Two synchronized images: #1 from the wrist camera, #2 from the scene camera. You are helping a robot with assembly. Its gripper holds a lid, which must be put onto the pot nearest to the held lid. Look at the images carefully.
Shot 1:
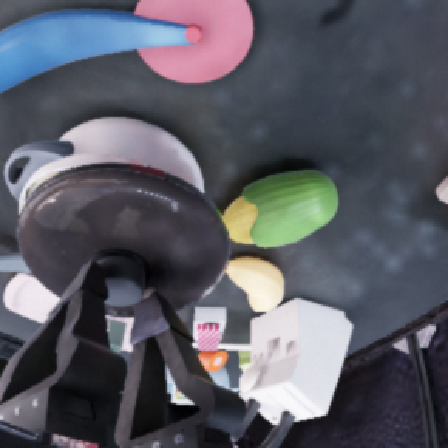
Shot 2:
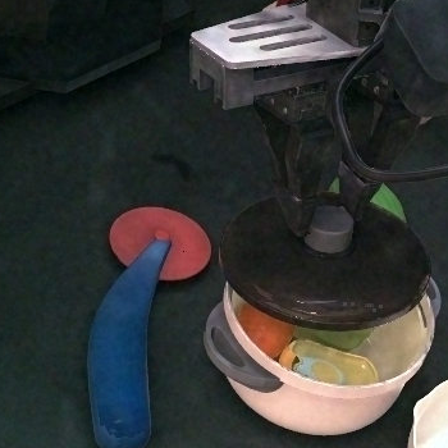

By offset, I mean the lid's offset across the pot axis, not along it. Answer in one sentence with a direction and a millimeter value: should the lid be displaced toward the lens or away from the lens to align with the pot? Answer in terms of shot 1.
It should be displaced 13.8 mm away from the lens.
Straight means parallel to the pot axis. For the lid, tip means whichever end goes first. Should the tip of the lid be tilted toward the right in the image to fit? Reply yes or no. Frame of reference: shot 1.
yes
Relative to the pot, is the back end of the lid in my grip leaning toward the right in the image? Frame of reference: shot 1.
Yes
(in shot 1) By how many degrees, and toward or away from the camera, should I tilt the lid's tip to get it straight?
10 degrees, toward the camera.
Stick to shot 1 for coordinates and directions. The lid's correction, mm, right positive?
-8.0 mm
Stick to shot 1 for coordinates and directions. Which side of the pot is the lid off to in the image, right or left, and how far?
Right, 8.0 mm
